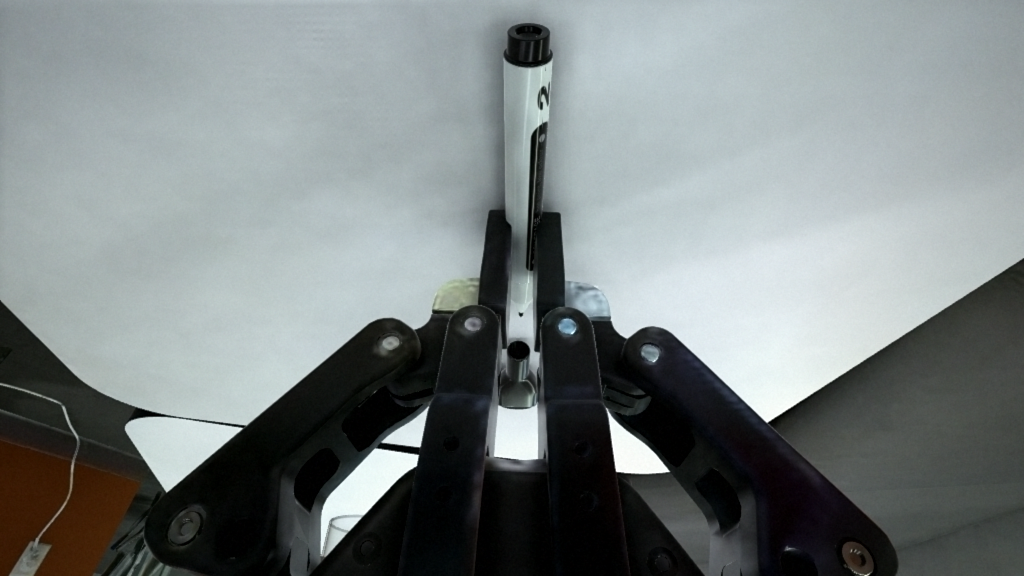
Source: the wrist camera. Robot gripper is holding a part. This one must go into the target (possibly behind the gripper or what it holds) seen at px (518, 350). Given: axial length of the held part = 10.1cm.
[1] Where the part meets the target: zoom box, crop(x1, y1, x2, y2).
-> crop(440, 250, 590, 400)
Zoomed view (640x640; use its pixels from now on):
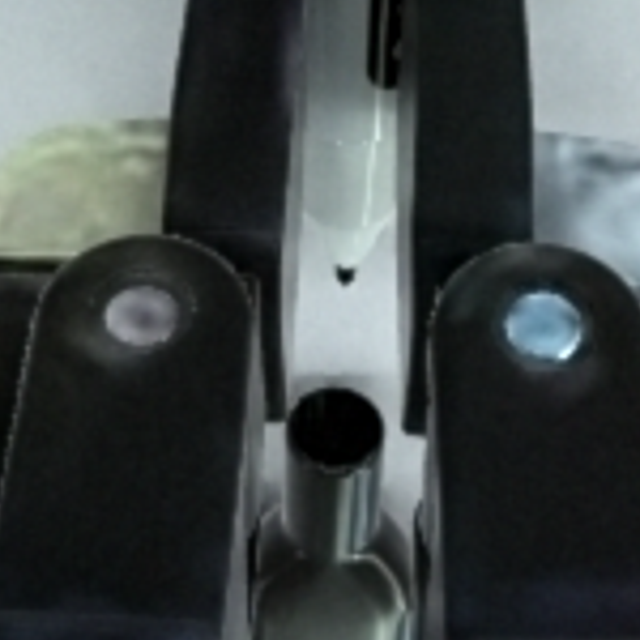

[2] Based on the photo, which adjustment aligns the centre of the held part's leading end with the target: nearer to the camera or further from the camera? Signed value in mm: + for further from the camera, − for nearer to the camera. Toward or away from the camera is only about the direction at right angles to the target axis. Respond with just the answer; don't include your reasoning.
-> 2

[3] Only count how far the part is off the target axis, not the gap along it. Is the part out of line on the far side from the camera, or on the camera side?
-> On the camera side, 2 mm.

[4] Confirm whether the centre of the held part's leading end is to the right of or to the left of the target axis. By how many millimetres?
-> 0 mm

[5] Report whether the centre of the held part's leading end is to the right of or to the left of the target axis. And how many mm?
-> 0 mm

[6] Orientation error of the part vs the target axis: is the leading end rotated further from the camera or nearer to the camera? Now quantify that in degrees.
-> Further, 1°

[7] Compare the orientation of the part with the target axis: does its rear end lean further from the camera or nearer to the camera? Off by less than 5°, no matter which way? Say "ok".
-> ok

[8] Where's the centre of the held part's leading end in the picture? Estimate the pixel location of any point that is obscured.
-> [345, 288]

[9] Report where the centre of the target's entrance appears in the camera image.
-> [335, 426]

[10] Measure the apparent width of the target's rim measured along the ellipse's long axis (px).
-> 88 px

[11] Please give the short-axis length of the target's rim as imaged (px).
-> 74 px

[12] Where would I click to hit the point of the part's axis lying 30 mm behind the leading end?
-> [351, 55]

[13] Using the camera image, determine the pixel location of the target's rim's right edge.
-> [379, 428]

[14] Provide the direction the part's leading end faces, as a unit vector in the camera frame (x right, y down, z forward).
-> [0.00, 0.64, 0.77]

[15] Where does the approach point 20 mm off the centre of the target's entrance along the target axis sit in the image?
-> [340, 305]

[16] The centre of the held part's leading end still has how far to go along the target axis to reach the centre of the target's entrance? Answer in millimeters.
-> 25 mm

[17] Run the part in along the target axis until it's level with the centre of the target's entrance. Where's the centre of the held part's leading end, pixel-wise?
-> [337, 443]
